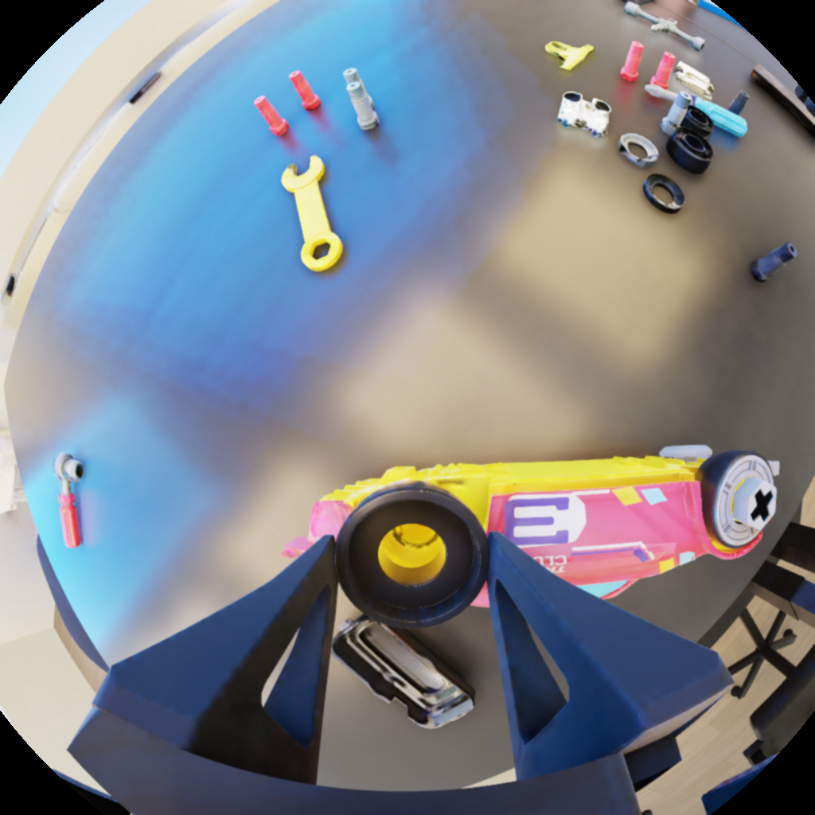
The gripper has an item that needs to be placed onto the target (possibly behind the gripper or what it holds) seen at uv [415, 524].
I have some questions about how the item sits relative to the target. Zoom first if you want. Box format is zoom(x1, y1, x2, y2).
zoom(290, 430, 490, 630)
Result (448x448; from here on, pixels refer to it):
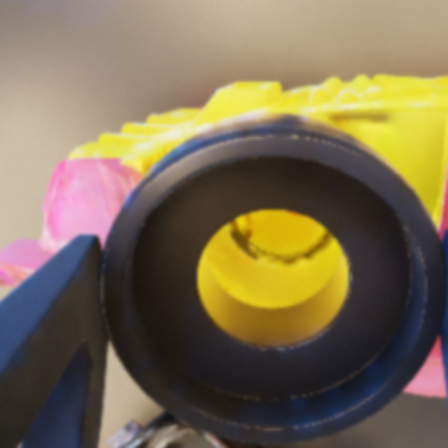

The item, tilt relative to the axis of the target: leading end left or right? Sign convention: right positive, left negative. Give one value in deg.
-11

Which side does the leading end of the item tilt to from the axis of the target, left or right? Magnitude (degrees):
11 degrees left

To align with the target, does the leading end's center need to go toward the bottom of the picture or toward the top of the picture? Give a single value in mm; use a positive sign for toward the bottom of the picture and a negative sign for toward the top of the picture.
-4.8
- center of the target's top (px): (280, 211)
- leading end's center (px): (272, 246)
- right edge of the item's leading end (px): (410, 243)
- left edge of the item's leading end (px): (134, 244)
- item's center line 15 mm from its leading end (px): (273, 280)
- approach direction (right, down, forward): [0.20, 0.07, 0.98]
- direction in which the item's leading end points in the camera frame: [0.01, 0.05, 1.00]
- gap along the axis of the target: 4.8 mm
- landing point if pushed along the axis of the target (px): (277, 238)
